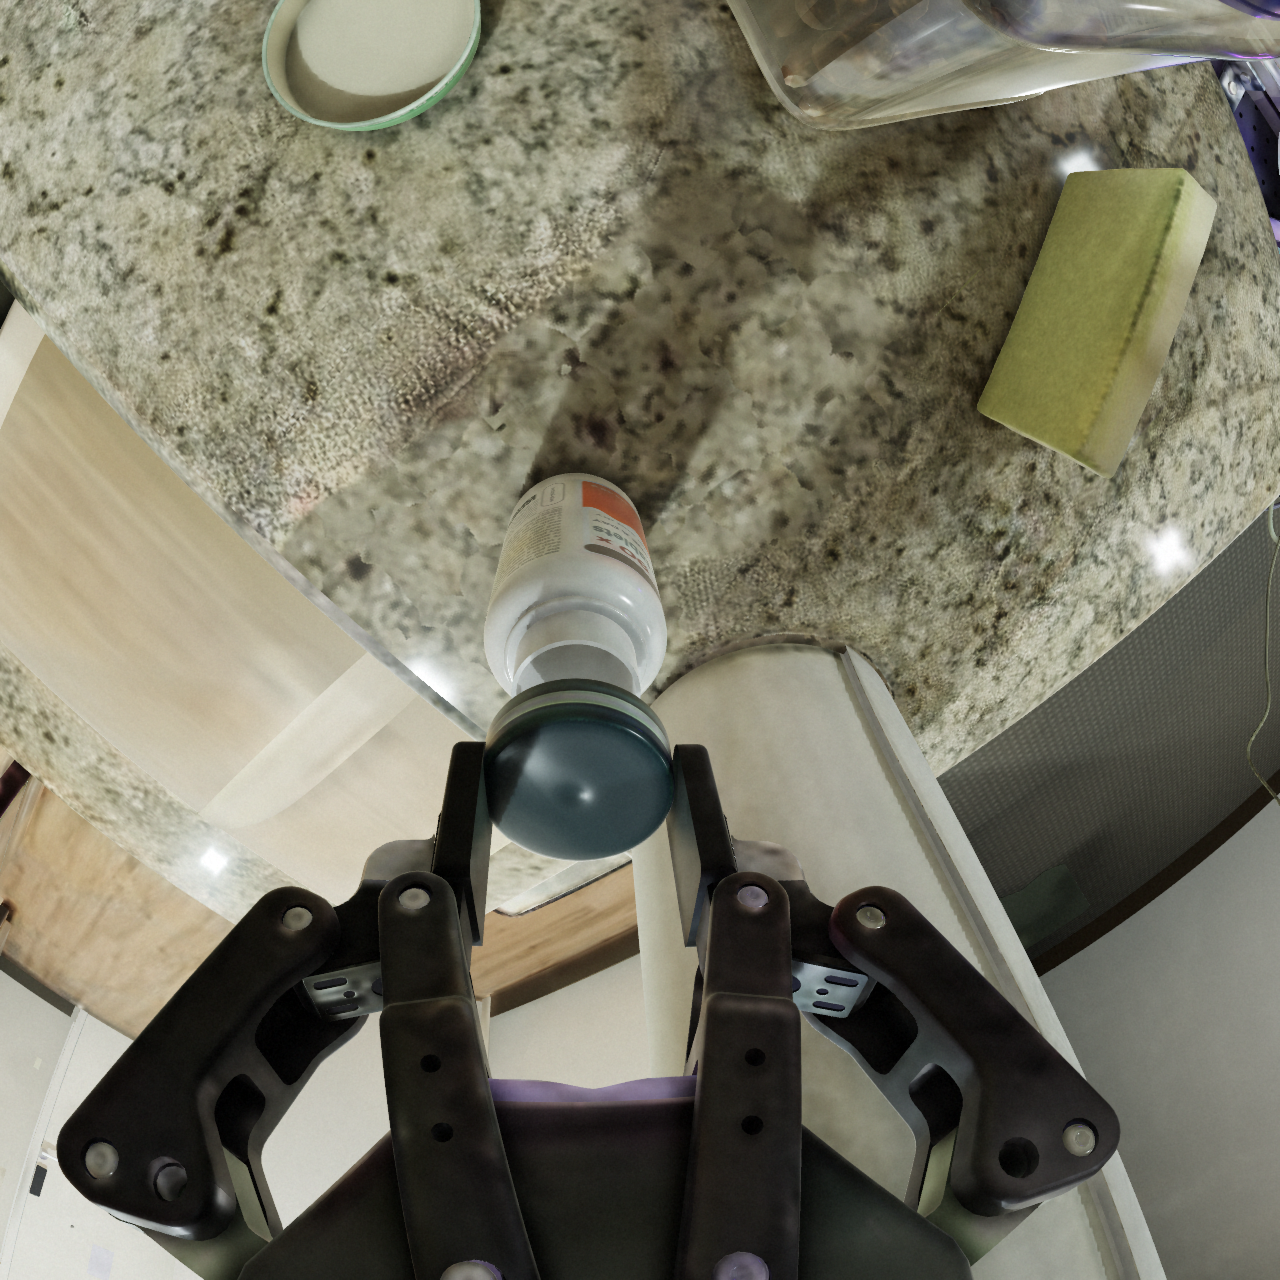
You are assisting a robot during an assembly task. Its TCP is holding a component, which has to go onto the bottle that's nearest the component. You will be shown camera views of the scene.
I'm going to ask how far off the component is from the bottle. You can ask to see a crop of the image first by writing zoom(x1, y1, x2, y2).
zoom(430, 560, 710, 840)
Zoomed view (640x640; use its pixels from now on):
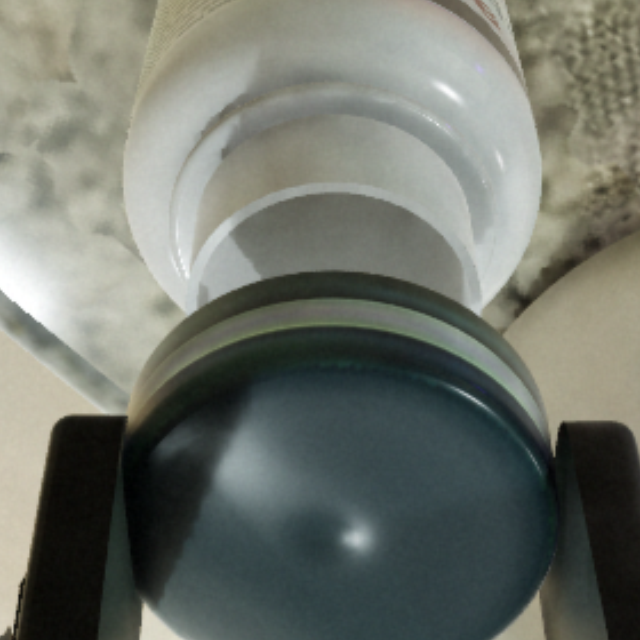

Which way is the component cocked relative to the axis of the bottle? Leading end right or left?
Right

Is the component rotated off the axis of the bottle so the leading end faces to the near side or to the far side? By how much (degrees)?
Far side, 4°

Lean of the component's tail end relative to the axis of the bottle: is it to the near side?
Yes
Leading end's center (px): (336, 448)
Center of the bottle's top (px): (333, 309)
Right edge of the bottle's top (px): (482, 306)
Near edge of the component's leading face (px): (334, 266)
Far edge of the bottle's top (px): (335, 423)
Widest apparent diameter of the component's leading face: 423 px
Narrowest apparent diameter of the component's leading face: 334 px
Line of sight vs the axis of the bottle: 36°
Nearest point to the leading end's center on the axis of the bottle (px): (336, 447)
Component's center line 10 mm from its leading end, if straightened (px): (338, 522)
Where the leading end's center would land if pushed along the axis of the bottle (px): (334, 310)
